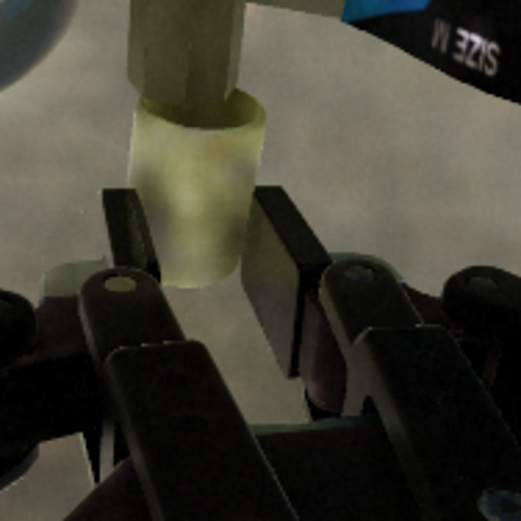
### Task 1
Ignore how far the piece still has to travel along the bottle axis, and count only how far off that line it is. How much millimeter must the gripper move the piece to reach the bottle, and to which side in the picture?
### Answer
4.1 mm to the left
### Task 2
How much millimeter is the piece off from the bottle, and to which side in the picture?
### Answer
4.1 mm to the right
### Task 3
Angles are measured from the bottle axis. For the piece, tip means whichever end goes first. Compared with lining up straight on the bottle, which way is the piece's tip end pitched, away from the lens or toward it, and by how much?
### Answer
Away from the lens, 5°
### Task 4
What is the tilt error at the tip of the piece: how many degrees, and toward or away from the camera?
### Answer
5° away from the camera
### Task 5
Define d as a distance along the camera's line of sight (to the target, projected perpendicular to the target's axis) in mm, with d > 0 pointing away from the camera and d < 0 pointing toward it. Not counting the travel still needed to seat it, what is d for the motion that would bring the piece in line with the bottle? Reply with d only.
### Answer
2.6
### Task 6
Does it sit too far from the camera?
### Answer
No.
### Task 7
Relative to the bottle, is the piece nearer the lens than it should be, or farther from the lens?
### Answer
Nearer
